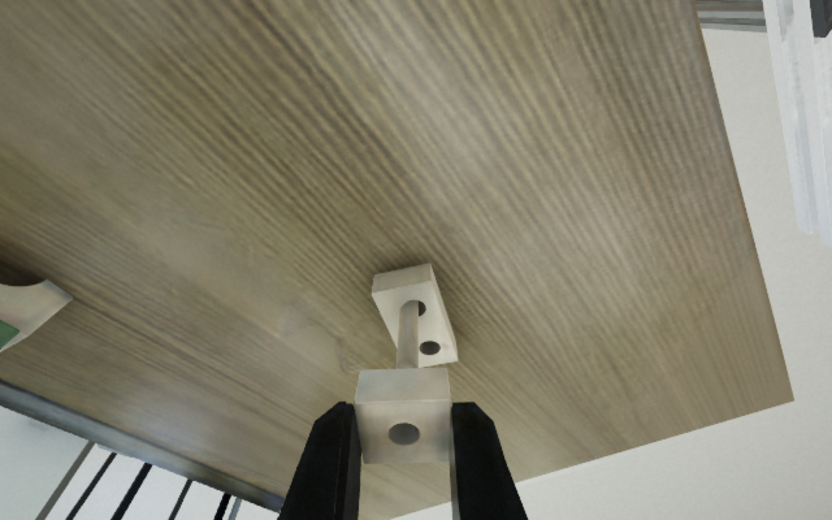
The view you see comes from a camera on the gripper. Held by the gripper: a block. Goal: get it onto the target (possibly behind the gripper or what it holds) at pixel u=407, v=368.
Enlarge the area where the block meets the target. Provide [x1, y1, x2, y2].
[340, 310, 480, 450]
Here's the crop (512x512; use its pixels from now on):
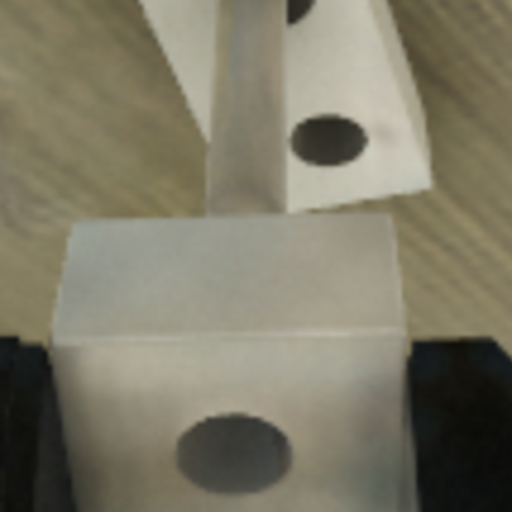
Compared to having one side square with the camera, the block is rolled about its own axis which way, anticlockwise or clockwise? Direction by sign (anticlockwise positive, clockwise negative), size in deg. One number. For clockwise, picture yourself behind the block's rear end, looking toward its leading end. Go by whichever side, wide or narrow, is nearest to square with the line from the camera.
3.9
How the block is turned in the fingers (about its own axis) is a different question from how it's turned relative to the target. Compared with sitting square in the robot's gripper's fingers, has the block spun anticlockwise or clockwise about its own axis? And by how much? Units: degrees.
anticlockwise, 0.9 deg
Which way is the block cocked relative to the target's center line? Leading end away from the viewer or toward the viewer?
away
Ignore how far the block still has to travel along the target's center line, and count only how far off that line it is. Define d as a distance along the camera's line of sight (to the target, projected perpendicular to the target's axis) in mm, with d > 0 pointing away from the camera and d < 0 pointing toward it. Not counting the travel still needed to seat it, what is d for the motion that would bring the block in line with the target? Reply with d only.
4.0
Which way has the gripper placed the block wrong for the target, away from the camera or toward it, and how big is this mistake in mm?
Toward the camera, 4.0 mm.
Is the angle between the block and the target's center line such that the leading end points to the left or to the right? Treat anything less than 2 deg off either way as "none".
none
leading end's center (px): [238, 325]
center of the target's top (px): [245, 214]
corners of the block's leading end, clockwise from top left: [71, 217], [391, 206], [391, 422], [100, 431]
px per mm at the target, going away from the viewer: 5.6
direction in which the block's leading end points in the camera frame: [-0.01, -0.42, 0.91]
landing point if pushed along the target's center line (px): [243, 192]
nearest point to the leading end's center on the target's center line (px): [241, 347]
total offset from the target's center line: 4.0 mm
